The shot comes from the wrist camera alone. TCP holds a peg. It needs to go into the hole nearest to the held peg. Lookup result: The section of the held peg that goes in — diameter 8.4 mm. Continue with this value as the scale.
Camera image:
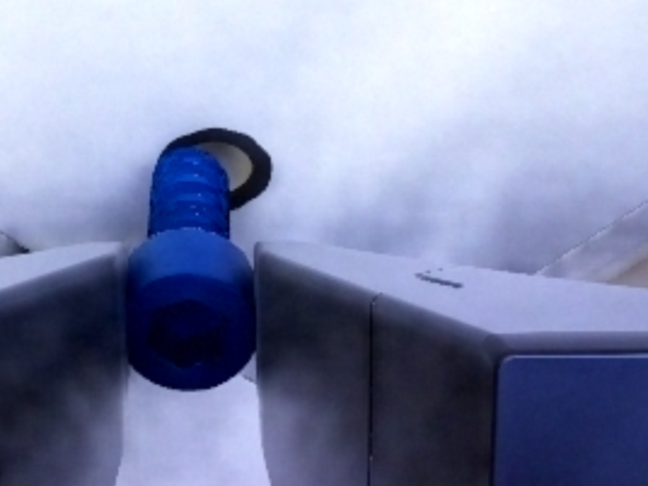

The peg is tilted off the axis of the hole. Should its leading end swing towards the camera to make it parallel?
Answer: yes
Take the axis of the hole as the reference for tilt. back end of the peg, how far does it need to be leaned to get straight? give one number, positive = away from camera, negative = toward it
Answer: +16°
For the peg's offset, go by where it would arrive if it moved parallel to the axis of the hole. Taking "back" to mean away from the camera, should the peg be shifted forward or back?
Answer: back
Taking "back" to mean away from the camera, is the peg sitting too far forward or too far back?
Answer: too far forward
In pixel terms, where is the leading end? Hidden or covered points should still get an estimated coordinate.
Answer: [190, 180]
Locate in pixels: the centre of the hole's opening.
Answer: [212, 171]
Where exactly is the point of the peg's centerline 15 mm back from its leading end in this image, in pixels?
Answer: [190, 251]
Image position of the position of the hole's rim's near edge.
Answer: [212, 141]
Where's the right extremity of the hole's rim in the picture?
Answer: [253, 170]
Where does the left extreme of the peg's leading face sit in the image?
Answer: [151, 181]
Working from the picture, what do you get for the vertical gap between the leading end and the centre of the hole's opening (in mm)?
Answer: 3.8
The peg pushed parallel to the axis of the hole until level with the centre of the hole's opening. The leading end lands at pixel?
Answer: [189, 156]
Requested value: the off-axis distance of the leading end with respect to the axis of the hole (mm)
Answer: 3.4
